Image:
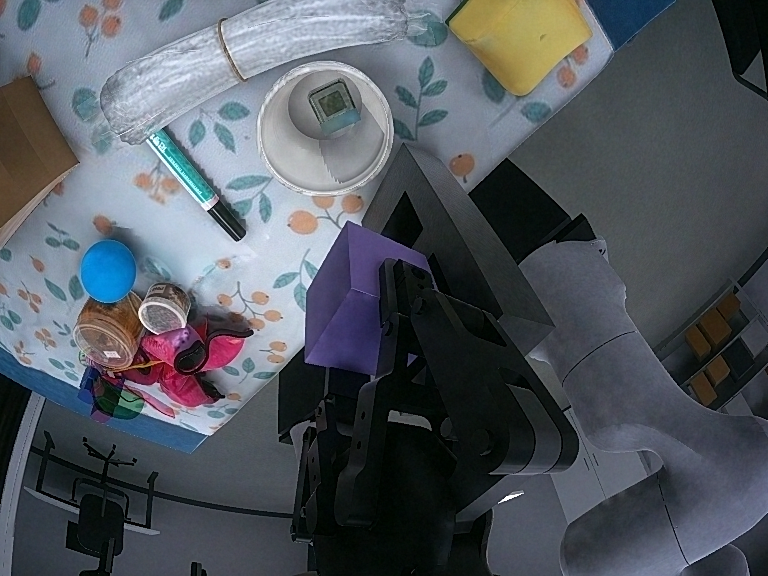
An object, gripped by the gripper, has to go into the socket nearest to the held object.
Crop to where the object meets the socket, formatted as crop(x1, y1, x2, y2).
crop(280, 240, 540, 500)
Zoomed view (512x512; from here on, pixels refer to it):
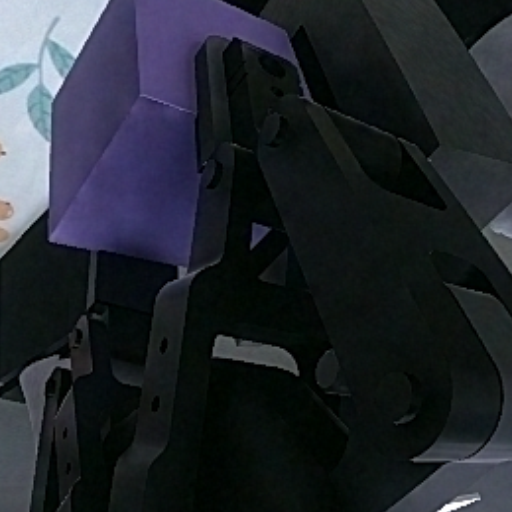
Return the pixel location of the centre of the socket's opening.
(276, 155)
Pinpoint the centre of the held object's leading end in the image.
(260, 151)
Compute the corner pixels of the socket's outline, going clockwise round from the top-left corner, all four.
(302, 22), (362, 164), (247, 288), (215, 148)
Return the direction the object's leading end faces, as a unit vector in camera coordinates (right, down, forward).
[0.86, 0.28, 0.41]
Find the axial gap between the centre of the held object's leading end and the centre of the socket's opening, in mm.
5.1 mm
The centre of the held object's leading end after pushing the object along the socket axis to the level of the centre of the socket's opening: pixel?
(275, 154)
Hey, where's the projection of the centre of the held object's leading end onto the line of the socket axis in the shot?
(260, 152)
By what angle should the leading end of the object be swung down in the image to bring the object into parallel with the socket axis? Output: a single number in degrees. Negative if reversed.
-4
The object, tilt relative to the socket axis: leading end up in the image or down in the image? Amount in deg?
Down, 4°
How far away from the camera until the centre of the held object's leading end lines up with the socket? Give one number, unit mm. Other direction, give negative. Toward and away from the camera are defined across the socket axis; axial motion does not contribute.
-0.3
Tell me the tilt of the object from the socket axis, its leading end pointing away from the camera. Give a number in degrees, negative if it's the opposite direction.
1
